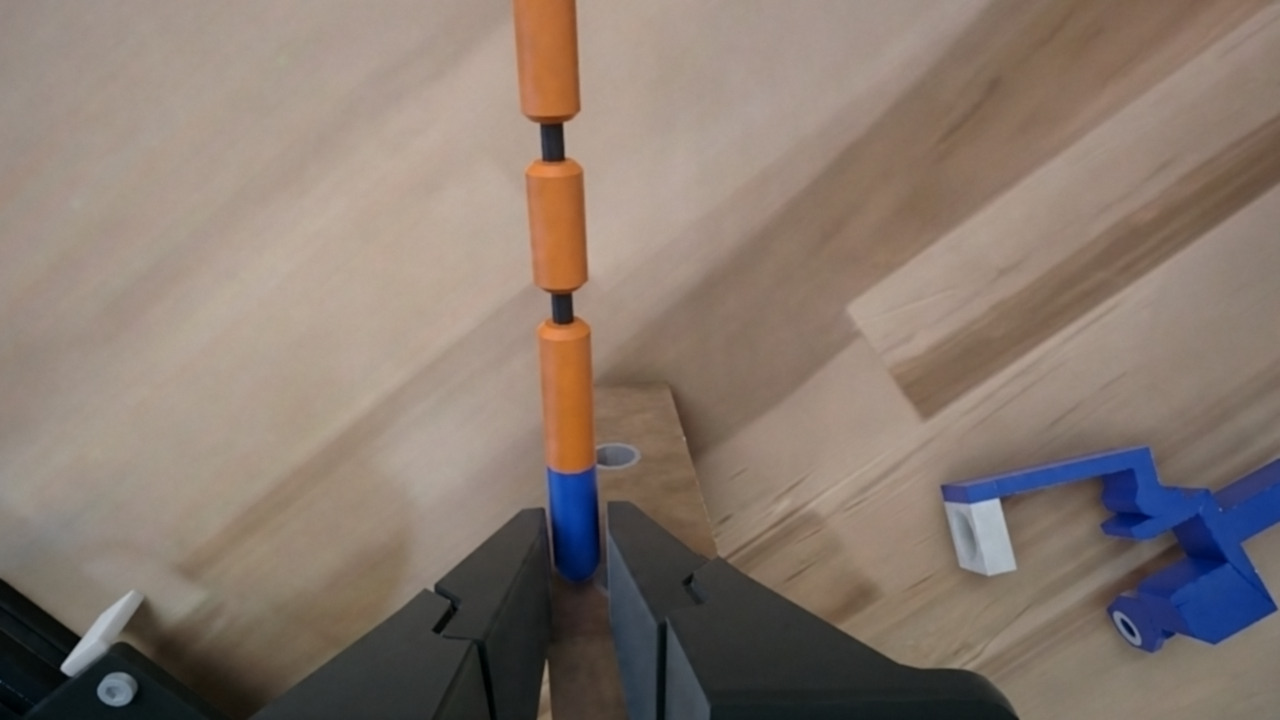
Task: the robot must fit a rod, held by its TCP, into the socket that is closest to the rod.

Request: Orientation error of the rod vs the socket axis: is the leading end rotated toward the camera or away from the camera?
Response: away
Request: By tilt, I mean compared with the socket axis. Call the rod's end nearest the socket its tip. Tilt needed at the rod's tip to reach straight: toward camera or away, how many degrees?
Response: Toward, 4.1°
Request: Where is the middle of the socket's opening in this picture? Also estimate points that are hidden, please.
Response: (628, 578)
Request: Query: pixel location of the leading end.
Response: (578, 577)
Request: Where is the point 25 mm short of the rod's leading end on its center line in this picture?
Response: (571, 454)
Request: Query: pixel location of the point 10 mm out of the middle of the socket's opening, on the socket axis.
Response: (626, 528)
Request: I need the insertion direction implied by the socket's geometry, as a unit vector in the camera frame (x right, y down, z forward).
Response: [0.02, 0.93, 0.37]
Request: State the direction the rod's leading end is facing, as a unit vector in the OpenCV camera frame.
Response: [0.02, 0.90, 0.44]
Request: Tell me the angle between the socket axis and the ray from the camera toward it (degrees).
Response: 54.2
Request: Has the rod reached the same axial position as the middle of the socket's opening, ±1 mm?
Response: yes
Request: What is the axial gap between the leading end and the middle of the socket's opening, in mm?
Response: 0.8
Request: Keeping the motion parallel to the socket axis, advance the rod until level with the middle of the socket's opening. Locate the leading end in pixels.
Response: (578, 581)
